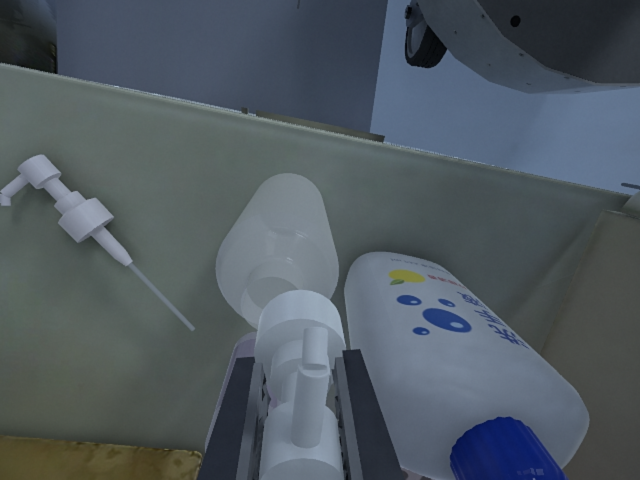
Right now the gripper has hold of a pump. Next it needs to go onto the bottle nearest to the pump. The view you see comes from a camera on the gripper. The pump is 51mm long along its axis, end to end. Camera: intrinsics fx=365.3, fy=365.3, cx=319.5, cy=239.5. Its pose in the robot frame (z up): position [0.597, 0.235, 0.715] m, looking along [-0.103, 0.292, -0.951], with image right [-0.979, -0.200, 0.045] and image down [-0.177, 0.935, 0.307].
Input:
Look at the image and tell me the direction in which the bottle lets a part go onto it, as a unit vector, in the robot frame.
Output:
[0.00, 0.00, -1.00]
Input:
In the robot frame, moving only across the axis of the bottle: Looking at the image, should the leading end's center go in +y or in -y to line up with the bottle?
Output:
-y
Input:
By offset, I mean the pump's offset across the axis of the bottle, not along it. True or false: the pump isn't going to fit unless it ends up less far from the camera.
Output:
True
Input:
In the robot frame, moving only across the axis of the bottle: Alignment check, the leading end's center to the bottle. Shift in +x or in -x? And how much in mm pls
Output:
+x, 9 mm
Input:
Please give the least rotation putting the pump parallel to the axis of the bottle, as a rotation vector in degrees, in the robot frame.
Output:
[1, 1, 0]
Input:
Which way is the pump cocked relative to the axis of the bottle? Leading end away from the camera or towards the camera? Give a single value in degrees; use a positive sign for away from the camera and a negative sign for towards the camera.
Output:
-1.3
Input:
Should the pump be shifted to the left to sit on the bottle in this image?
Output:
Yes
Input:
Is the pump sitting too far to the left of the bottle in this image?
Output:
No
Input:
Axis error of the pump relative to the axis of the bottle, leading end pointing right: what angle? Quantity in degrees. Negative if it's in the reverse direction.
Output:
-1.2
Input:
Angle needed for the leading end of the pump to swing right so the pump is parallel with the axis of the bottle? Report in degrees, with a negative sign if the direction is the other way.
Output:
1.2
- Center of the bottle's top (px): (275, 286)
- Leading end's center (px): (300, 325)
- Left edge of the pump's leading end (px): (258, 322)
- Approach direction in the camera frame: [-0.04, -0.31, 0.95]
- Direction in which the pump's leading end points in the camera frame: [-0.06, -0.33, 0.94]
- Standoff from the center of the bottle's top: 15 mm
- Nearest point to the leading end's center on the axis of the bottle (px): (271, 307)
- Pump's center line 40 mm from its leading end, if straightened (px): (298, 429)
